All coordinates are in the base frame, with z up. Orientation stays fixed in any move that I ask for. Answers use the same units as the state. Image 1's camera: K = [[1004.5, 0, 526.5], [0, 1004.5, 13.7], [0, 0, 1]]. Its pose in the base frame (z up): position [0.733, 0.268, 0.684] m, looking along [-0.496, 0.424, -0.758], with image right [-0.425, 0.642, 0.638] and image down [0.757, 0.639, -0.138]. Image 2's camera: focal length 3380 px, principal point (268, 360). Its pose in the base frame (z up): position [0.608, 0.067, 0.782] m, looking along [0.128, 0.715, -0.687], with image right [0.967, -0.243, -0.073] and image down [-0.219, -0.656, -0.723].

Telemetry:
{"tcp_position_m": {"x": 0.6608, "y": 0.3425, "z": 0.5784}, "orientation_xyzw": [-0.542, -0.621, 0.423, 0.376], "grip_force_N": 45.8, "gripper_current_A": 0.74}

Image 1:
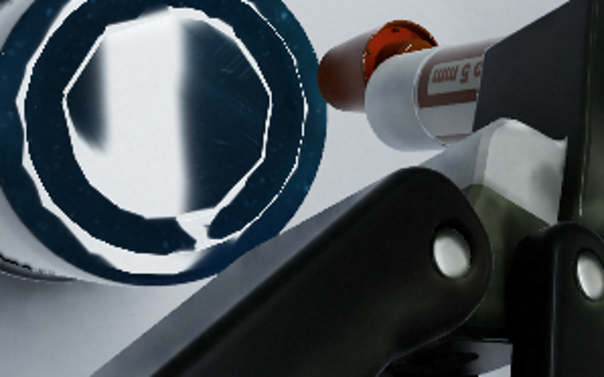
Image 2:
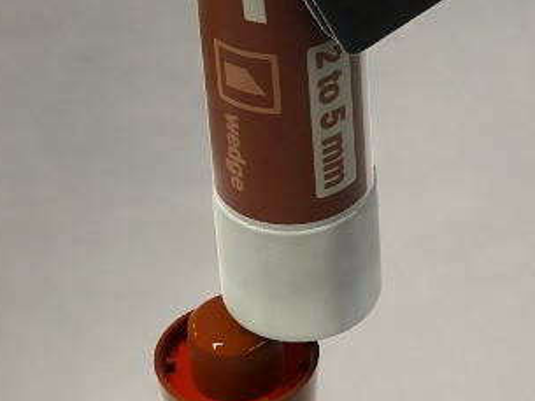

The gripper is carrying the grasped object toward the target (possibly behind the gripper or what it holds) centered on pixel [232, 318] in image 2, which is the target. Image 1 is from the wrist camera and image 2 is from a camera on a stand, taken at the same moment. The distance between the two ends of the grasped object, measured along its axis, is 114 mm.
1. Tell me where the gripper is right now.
{"x": 0.6608, "y": 0.3425, "z": 0.5784}
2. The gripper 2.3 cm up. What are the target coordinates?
{"x": 0.6608, "y": 0.3425, "z": 0.6014}
